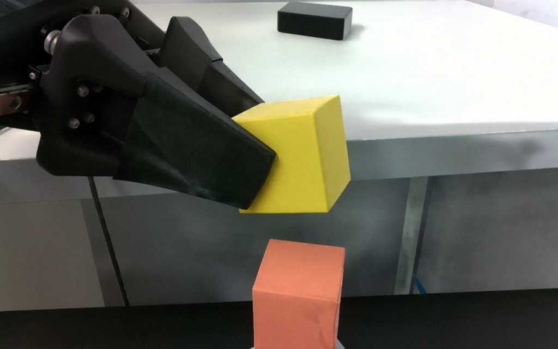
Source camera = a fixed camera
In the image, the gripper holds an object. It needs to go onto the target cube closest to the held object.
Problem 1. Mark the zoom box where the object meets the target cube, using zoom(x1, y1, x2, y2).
zoom(160, 30, 450, 320)
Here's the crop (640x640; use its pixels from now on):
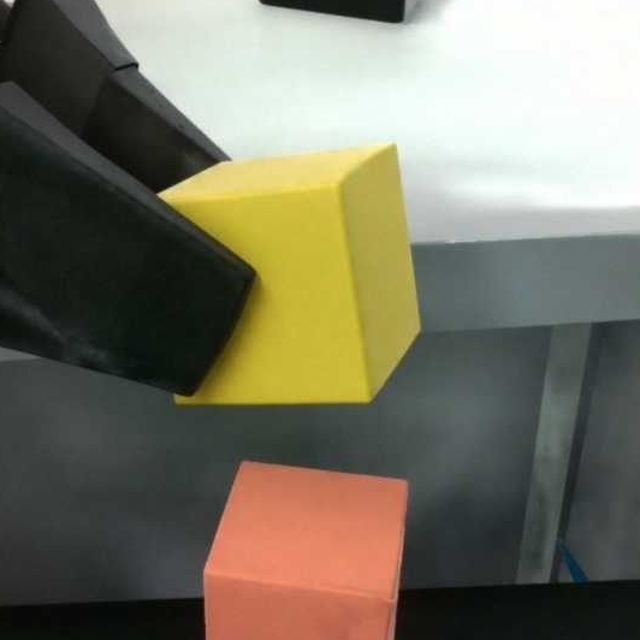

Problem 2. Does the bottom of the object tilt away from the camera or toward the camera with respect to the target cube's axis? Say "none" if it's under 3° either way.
toward

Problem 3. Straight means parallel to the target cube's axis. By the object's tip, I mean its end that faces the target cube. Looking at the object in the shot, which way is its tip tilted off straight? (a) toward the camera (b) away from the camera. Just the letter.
a

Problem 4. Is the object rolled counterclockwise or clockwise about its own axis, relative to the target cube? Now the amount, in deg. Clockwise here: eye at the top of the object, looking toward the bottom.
clockwise, 9.9°

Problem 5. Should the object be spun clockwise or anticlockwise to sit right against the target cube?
anticlockwise

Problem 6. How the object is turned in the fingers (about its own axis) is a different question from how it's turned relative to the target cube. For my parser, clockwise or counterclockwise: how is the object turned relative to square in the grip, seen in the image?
clockwise

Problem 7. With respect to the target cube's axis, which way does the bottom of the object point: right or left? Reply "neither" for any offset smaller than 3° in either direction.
right

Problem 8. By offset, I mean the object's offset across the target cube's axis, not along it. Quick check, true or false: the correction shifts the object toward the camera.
False

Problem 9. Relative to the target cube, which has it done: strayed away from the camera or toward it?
toward

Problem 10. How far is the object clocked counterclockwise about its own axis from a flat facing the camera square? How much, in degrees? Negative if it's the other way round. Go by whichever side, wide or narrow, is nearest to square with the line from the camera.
-22.2

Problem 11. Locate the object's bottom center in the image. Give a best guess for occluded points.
[303, 367]

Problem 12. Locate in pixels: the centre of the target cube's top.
[311, 522]

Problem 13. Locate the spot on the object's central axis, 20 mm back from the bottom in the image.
[286, 256]

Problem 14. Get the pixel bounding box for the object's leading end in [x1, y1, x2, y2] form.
[174, 331, 422, 406]

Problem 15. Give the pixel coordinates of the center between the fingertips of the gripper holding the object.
[260, 292]

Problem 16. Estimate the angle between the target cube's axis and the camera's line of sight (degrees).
50.3°

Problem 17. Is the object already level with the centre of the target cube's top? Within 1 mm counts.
no
